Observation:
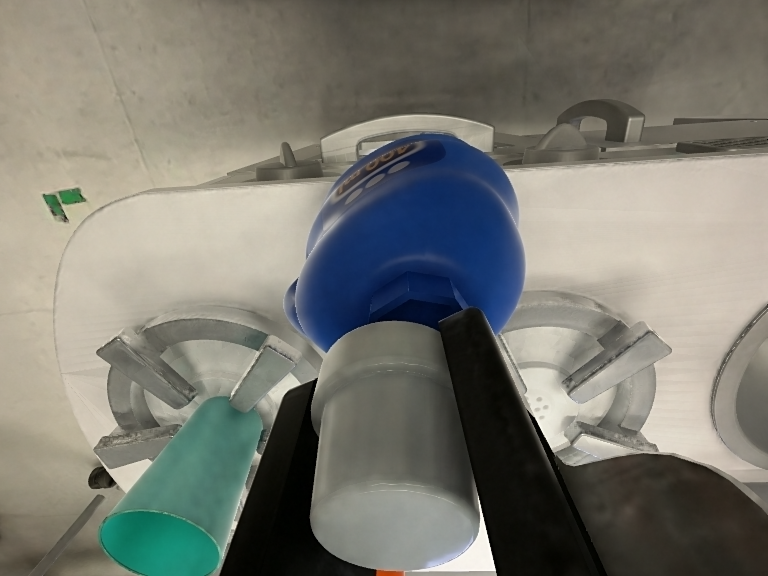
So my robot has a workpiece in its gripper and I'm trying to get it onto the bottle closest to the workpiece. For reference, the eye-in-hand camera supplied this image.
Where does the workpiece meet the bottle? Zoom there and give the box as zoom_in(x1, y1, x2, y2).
zoom_in(250, 196, 630, 576)
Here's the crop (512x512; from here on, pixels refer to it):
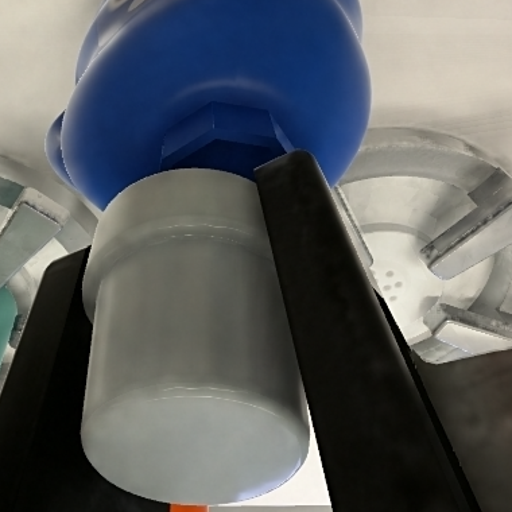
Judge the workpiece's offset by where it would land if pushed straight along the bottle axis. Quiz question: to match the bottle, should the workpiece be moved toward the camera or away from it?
Toward it
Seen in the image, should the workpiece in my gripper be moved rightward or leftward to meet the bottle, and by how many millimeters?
Rightward, 5 mm
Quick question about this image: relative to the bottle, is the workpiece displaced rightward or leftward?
It's displaced leftward.
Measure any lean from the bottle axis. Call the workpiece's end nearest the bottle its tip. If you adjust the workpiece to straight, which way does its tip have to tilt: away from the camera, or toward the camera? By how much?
Away from the camera, 6 degrees
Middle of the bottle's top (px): (229, 196)
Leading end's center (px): (195, 247)
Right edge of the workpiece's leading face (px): (297, 244)
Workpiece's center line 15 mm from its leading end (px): (194, 359)
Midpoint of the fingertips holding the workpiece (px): (206, 258)
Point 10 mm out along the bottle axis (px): (235, 248)
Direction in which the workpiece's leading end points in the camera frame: [0.04, -0.51, 0.86]
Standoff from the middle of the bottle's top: 4 mm
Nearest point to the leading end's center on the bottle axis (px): (231, 214)
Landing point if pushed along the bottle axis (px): (195, 228)
